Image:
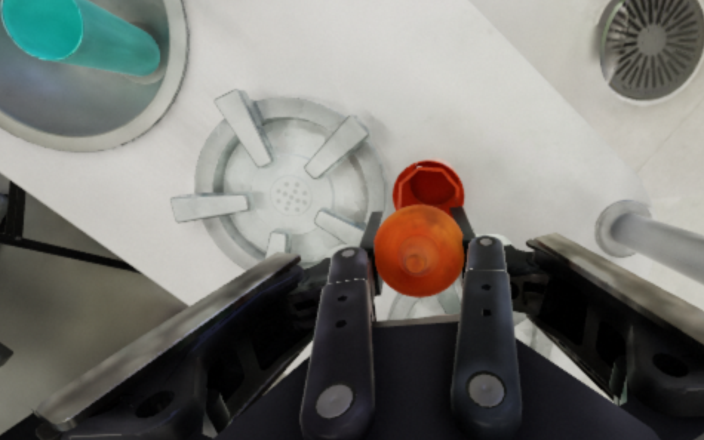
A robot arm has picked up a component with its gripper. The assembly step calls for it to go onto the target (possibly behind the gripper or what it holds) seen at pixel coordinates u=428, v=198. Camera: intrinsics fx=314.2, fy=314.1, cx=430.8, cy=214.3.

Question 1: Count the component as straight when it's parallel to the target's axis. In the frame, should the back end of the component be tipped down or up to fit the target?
down
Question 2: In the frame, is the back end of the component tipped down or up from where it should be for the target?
up
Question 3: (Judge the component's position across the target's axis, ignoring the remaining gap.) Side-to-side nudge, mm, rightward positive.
4.0 mm
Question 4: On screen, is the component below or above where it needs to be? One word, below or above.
below
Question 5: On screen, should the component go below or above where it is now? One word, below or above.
above
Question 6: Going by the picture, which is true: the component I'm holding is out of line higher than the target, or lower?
lower
